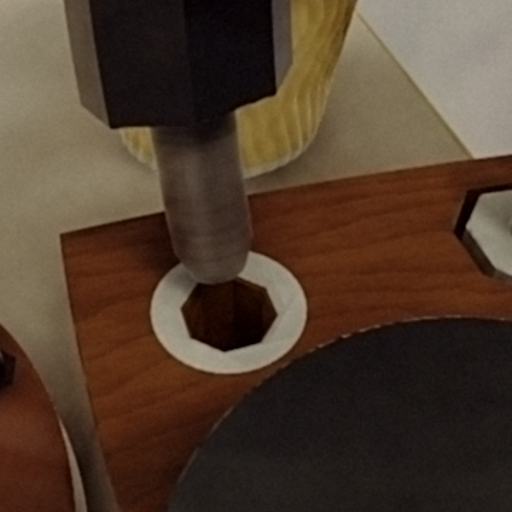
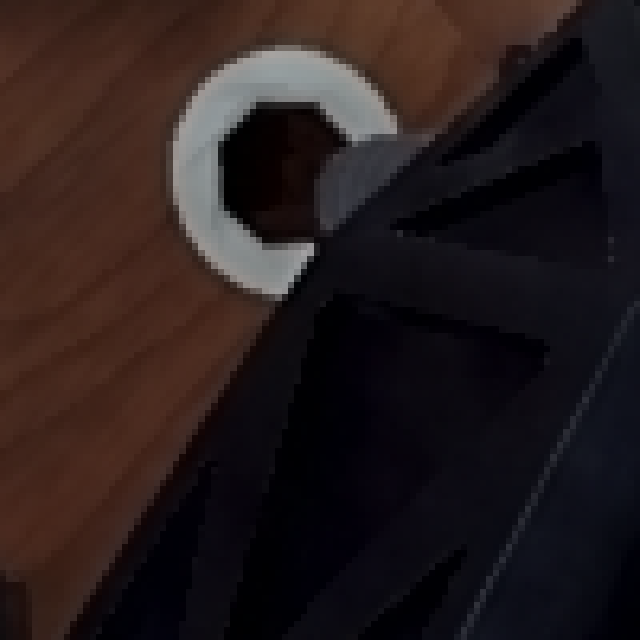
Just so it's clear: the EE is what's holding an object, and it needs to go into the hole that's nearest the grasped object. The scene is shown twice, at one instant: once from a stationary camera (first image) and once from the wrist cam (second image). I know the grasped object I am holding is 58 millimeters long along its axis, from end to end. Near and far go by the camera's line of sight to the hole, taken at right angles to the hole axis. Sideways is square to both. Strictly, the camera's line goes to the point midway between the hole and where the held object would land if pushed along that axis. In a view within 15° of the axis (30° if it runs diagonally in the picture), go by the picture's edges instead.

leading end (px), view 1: (218, 267)
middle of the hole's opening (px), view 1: (228, 306)
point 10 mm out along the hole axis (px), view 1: (227, 249)
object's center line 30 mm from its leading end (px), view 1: (181, 30)
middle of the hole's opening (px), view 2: (296, 172)
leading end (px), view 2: (349, 194)
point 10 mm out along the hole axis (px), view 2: (355, 163)
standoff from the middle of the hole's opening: 3.9 mm
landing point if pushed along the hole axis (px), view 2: (326, 197)
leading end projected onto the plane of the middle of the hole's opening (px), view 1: (219, 288)

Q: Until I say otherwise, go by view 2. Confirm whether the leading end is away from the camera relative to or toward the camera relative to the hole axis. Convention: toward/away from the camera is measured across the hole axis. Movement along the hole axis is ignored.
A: away

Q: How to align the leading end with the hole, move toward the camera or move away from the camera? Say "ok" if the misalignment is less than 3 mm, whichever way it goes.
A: ok

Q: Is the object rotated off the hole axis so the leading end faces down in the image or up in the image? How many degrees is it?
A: up, 6.4 degrees

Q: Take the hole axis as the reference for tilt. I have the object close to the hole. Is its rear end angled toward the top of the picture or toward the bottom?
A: Bottom

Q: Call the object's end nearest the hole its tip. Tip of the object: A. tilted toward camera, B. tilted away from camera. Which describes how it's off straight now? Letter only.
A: A

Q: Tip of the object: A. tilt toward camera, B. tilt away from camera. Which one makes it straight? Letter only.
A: B
